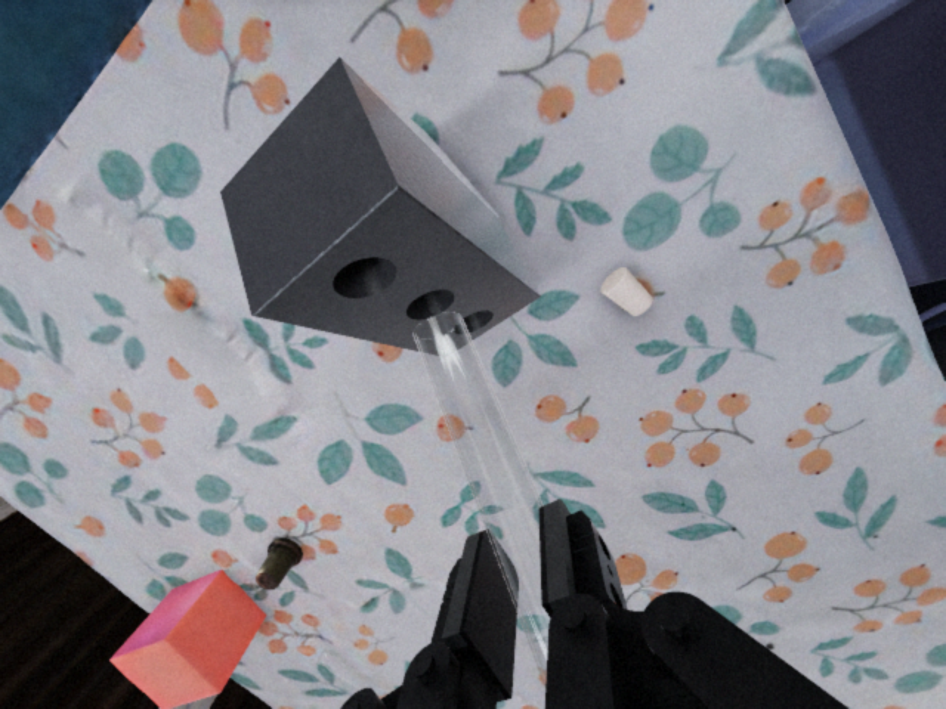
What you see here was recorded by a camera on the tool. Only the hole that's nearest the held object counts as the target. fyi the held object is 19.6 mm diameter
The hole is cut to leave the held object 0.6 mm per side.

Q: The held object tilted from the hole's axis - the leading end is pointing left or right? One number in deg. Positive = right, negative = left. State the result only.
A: 1
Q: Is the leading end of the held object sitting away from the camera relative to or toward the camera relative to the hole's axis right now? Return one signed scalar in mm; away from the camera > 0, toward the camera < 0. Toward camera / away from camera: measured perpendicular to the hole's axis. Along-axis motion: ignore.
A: -7.6
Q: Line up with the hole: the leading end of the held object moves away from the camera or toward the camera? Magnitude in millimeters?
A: 7.6 mm away
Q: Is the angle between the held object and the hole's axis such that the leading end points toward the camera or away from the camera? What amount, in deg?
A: 0°
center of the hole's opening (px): (430, 305)
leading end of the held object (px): (437, 326)
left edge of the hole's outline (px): (406, 315)
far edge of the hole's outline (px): (435, 315)
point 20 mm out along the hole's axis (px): (449, 347)
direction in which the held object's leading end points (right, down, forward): [-0.37, -0.87, 0.33]
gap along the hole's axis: 13.2 mm
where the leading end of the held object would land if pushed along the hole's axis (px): (425, 297)
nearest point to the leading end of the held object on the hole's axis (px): (442, 333)
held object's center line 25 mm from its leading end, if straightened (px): (463, 385)
